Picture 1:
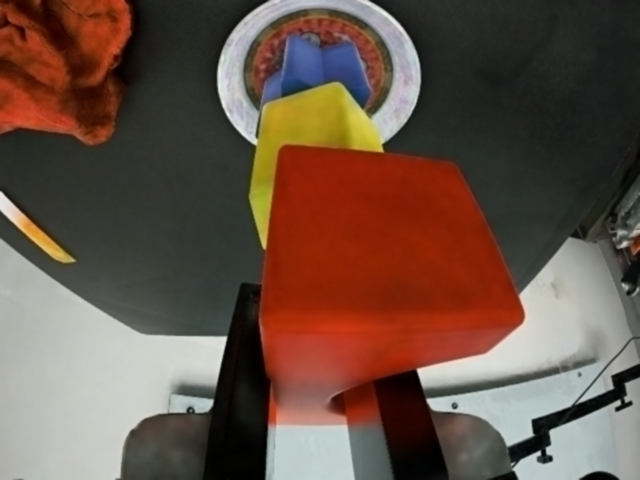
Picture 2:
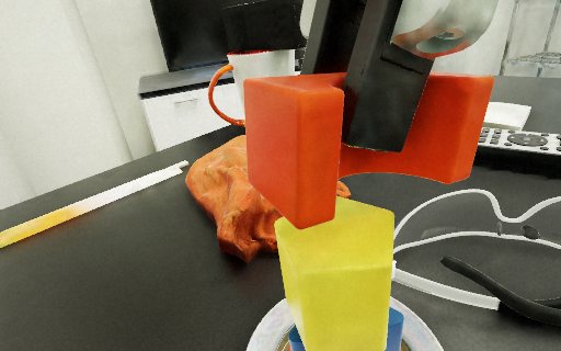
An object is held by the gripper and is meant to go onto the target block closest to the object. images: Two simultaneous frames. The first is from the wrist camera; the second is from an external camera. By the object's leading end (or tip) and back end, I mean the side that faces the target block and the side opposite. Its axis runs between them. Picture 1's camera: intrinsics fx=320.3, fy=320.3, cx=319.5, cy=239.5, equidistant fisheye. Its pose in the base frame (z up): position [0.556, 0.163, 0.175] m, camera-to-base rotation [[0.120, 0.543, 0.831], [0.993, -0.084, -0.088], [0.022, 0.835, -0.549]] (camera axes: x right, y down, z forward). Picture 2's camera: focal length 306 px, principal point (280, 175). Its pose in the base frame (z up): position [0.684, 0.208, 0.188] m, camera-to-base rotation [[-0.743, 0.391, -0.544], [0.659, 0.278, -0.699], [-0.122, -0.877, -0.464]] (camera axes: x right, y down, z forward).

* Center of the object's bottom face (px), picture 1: (343, 266)
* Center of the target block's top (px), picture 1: (323, 225)
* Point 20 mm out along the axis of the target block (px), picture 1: (325, 295)
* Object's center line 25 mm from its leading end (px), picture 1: (352, 377)
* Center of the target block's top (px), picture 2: (336, 228)
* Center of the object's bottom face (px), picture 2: (360, 181)
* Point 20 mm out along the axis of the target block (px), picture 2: (333, 173)
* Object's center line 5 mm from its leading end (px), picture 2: (361, 165)
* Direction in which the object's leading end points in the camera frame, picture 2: [0.00, 0.92, 0.40]
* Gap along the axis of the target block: 16 mm
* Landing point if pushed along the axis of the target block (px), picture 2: (360, 224)
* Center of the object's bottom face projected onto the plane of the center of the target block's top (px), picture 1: (339, 208)

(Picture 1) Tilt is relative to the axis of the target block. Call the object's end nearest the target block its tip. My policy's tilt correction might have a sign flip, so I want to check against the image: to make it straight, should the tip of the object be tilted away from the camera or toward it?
The tip should be tilted toward the camera.

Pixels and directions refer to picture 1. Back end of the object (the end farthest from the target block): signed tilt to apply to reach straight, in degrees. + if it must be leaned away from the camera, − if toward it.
8.1°

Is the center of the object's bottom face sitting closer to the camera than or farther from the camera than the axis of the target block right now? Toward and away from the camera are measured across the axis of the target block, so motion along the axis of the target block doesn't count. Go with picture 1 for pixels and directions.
Closer

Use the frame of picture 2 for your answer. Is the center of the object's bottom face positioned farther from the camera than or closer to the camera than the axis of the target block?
Farther

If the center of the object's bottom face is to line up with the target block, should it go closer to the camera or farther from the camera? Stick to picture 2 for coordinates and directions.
Closer
